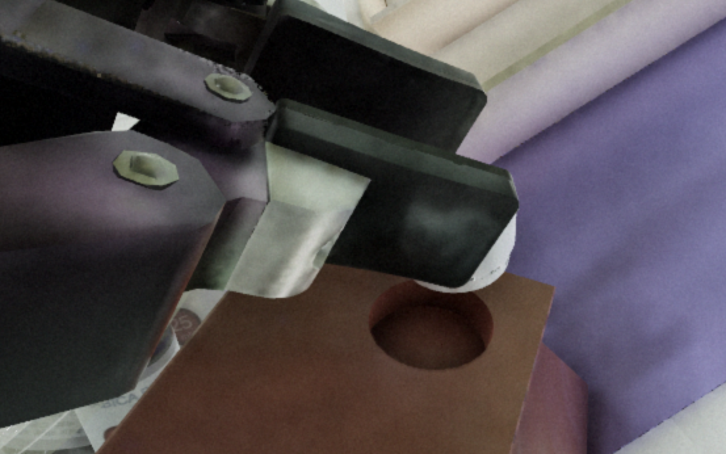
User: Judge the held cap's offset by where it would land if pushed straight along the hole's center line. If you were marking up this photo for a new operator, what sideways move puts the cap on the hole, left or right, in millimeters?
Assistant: Left, 1 mm

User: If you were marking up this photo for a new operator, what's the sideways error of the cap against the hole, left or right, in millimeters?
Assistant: Right, 1 mm

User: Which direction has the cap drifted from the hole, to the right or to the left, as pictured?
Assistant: It has drifted to the right.

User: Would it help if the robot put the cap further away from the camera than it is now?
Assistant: No

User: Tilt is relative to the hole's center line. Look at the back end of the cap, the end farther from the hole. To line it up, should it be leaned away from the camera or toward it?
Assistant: Away

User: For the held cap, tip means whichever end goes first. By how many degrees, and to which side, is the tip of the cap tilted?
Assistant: 7.2° to the right

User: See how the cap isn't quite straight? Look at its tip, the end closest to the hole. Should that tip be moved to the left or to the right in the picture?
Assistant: Left

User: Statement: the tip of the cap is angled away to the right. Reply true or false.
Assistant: true
